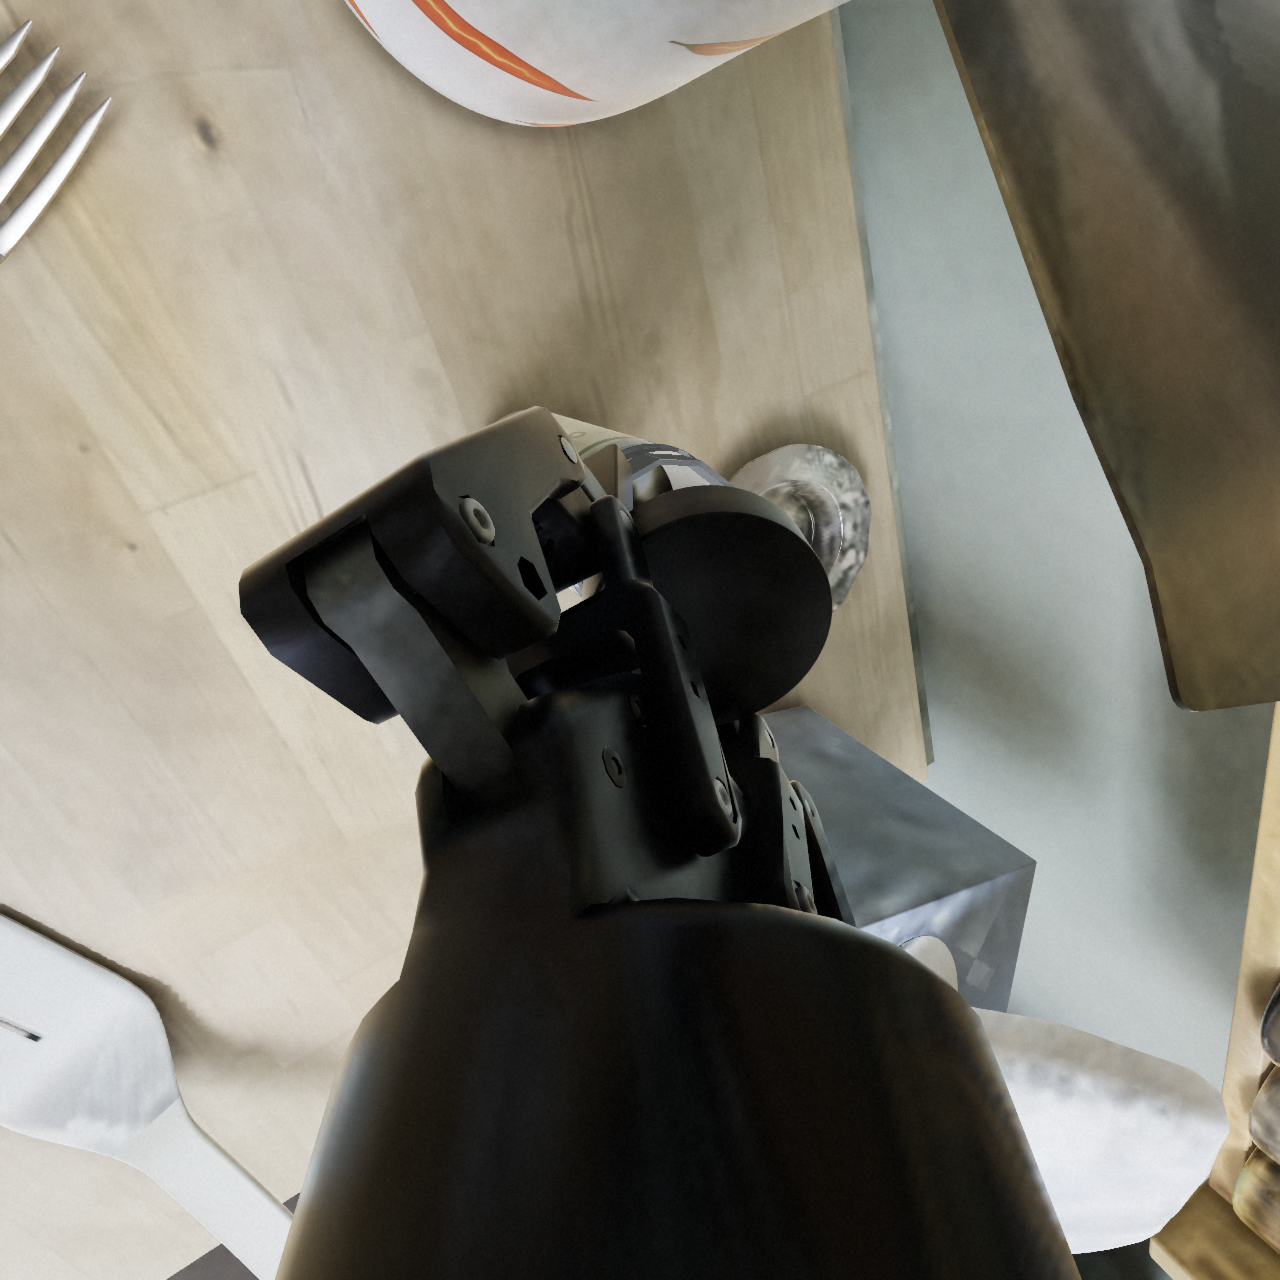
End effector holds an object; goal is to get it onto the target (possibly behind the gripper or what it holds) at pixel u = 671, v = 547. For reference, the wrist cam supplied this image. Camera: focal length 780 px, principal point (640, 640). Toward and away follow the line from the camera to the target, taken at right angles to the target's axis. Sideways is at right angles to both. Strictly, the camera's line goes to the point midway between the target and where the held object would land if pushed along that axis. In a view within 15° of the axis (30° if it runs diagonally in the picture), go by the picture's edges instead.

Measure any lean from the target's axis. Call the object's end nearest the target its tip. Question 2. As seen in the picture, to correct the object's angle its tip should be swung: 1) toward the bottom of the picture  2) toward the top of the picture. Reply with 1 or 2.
1

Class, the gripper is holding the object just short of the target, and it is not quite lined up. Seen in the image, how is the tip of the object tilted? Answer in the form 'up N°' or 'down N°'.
up 19°

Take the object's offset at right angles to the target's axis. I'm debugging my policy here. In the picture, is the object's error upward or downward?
Downward

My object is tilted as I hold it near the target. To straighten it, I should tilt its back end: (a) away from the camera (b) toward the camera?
a

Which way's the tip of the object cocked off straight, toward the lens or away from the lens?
Away

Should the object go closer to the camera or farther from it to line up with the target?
Farther
